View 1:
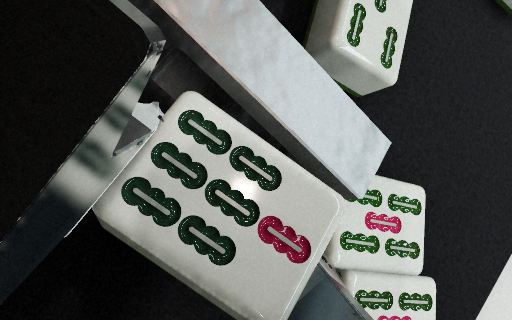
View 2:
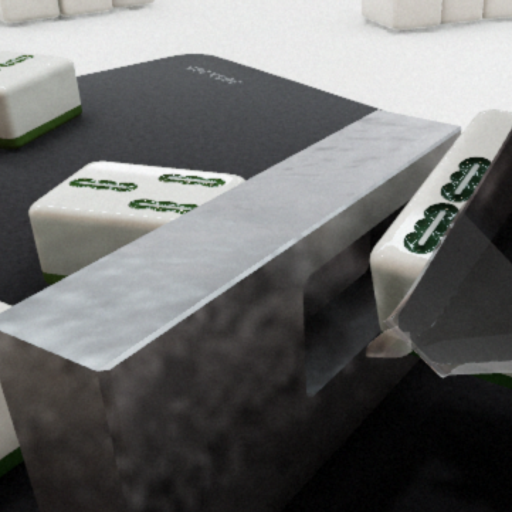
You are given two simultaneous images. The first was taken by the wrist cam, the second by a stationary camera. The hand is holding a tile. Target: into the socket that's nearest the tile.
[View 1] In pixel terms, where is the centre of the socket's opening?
(227, 123)
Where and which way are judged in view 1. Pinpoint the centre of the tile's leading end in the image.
(259, 156)
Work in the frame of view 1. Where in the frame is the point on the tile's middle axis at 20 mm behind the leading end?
(212, 224)
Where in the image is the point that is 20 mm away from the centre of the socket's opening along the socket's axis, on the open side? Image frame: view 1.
(183, 183)
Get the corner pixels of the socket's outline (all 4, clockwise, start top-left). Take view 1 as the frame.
(175, 44), (312, 173), (265, 181), (147, 75)
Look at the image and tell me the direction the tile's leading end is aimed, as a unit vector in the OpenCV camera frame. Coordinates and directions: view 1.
[0.52, -0.76, 0.39]
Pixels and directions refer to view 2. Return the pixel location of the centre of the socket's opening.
(375, 283)
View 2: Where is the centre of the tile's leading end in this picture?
(429, 221)
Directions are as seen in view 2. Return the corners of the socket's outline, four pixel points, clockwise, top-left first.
(302, 280), (435, 180), (428, 285), (306, 402)
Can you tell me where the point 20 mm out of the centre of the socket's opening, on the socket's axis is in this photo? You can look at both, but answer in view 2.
(478, 314)
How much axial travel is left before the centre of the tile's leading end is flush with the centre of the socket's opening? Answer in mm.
5.9 mm
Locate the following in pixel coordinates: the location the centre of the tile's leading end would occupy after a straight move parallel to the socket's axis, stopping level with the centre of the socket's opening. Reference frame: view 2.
(400, 213)
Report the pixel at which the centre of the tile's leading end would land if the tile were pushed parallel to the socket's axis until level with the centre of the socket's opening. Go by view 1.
(271, 138)
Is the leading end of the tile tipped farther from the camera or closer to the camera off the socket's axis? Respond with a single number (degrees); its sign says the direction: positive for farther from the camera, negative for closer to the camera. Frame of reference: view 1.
-1
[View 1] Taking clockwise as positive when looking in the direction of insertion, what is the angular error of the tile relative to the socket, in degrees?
-16°
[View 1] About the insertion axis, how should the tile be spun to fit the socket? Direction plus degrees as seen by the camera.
CW 16°
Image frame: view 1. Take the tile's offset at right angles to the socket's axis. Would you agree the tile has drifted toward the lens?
Yes
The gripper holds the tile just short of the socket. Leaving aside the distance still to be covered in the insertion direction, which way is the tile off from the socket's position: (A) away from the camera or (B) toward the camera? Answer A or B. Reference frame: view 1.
B
